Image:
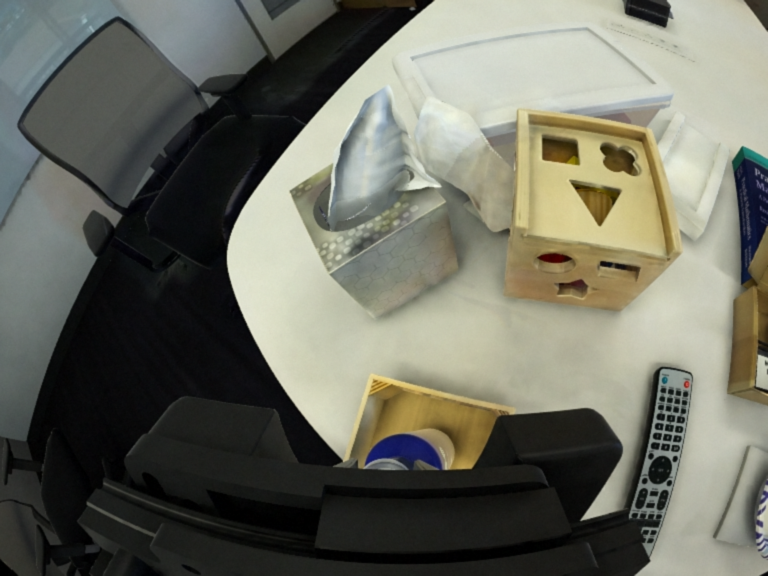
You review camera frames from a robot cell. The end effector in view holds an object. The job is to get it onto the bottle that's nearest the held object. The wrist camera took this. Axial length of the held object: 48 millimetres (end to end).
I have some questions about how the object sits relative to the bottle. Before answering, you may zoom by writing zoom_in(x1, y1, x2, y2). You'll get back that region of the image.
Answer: zoom_in(340, 440, 440, 540)
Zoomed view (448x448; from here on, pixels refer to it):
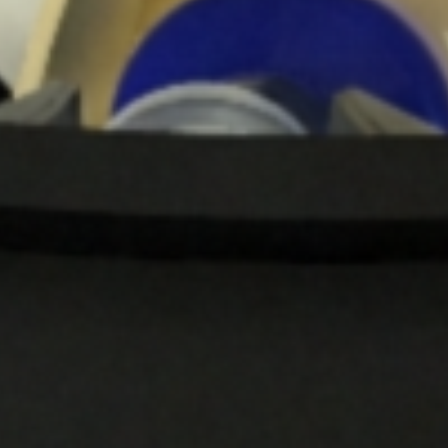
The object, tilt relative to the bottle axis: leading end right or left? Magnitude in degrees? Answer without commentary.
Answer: 15° left
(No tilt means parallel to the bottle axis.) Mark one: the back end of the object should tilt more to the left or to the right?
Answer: left
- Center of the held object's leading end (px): (203, 202)
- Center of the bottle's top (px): (238, 173)
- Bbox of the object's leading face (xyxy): [78, 83, 329, 319]
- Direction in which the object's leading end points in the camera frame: [0.00, 0.40, 0.92]
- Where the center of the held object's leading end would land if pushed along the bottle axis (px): (239, 178)
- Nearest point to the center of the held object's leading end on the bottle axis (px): (202, 197)
